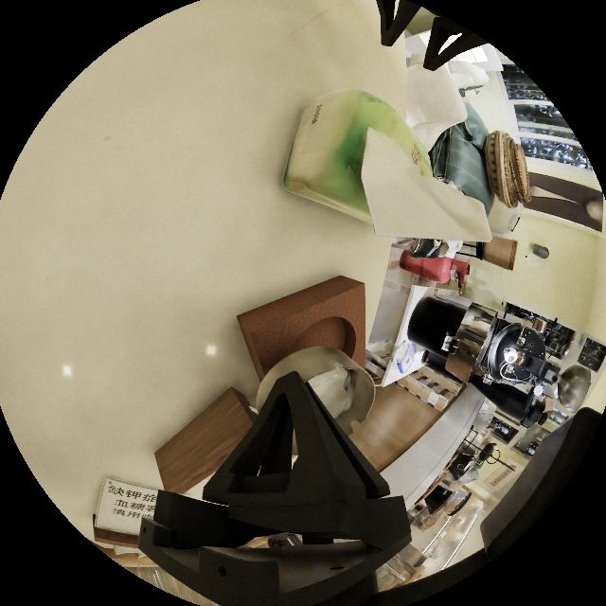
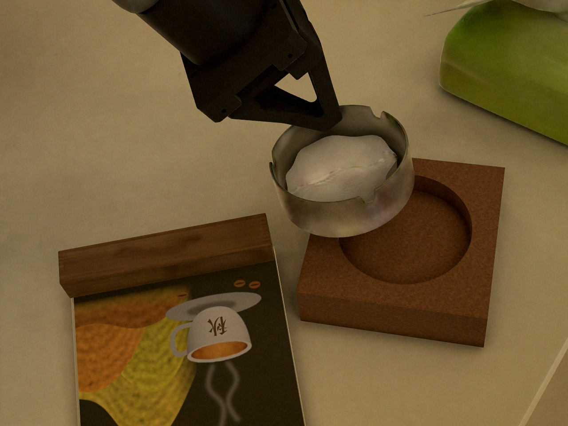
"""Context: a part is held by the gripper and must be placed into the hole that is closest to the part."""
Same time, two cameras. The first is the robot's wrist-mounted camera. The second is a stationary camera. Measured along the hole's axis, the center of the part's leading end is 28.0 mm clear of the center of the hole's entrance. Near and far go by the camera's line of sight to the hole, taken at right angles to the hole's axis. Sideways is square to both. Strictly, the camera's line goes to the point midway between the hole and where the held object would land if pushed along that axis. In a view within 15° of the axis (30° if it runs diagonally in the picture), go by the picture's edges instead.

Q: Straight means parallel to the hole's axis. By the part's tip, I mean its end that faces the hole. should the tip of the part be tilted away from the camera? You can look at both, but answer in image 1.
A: no
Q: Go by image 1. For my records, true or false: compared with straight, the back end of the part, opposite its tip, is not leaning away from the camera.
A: True
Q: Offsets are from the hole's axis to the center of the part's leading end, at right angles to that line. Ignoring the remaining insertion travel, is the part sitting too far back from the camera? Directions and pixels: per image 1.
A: No.
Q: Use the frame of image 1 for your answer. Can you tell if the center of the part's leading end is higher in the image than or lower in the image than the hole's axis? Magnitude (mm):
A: lower, 29.5 mm
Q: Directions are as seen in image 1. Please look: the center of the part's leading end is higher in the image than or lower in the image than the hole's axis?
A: lower
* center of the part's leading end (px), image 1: [308, 392]
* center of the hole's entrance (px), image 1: [323, 358]
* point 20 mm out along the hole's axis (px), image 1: [337, 369]
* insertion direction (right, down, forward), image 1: [-0.53, -0.31, 0.79]
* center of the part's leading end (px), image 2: [347, 187]
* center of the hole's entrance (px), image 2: [403, 227]
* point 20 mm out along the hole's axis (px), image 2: [403, 207]
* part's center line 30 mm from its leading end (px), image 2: [337, 151]
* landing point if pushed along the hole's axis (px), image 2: [349, 215]
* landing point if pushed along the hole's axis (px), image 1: [290, 372]
